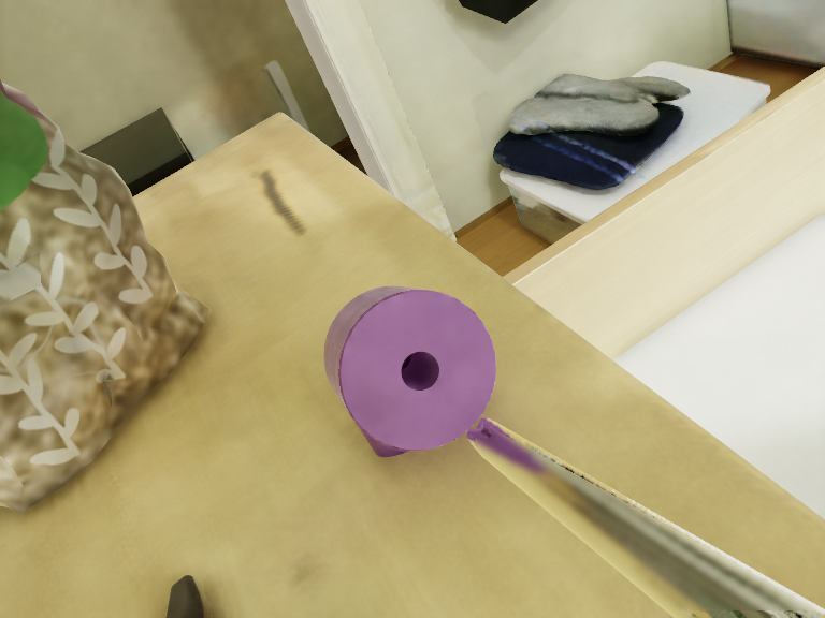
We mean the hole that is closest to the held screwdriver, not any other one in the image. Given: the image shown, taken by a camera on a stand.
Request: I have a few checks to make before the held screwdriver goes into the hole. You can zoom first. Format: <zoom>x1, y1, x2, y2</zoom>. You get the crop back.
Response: <zoom>350, 310, 570, 530</zoom>
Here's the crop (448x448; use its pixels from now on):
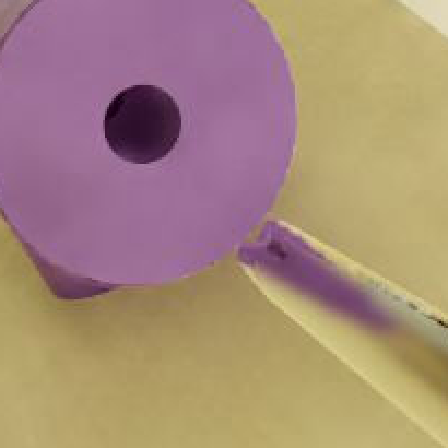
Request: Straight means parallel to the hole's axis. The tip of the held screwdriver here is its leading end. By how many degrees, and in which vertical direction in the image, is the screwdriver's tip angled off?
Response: 5° down
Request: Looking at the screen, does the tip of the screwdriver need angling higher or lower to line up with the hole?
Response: Higher
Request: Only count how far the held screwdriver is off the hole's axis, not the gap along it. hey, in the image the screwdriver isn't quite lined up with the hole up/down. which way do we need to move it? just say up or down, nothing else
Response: up
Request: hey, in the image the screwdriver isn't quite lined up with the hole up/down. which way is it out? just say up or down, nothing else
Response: down
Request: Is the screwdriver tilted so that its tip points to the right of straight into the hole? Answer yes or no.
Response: yes
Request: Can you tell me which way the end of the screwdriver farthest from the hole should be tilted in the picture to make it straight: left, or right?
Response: Right
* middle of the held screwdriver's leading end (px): [261, 247]
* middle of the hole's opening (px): [142, 124]
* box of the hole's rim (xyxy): [103, 84, 181, 164]
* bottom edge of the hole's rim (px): [142, 164]
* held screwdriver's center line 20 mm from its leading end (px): [320, 288]
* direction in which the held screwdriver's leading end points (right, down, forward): [-0.12, 0.02, 0.99]
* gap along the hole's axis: 25.3 mm
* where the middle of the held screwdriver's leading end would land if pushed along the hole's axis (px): [184, 192]
